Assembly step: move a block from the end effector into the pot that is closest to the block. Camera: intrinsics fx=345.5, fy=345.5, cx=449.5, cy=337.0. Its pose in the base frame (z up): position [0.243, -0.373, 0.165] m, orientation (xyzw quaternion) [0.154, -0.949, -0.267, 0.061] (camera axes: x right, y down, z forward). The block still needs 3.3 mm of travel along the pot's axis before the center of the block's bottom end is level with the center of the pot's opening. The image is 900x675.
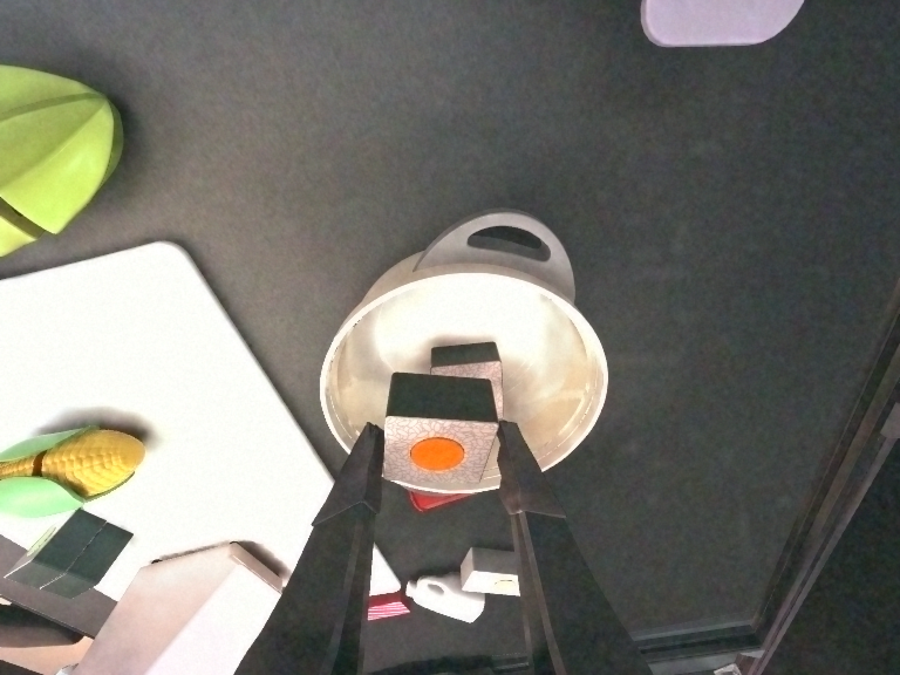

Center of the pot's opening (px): [464, 406]
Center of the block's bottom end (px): [437, 407]
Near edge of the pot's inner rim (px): [461, 278]
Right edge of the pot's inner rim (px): [600, 399]
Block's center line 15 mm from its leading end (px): [437, 439]
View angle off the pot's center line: 43°
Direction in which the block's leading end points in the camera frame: [-0.03, -0.61, 0.79]
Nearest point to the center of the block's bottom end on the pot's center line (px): [465, 412]
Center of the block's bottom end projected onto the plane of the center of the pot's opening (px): [437, 401]

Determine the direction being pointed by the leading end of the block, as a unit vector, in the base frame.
[0.03, -0.10, -0.99]

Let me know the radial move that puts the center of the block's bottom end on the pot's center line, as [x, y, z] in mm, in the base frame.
[-11.7, -0.5, 0.0]

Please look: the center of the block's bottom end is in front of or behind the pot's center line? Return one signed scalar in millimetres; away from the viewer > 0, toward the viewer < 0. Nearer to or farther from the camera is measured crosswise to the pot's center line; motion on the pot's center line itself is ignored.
-3.8

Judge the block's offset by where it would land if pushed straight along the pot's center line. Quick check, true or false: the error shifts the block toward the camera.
True

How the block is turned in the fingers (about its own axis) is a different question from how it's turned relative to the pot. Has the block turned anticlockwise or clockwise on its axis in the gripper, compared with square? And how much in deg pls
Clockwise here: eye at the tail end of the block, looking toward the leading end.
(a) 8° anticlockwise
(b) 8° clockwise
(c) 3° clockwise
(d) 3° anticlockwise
b

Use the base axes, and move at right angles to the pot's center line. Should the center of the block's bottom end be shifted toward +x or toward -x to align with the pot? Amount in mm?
11.7 mm -x

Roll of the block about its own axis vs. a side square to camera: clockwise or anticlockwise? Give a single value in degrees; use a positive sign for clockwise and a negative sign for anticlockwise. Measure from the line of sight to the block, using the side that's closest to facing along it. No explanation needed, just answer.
6

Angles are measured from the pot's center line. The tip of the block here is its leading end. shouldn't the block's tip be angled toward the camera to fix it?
no

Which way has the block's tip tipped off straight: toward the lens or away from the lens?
Toward the lens, by 6°.
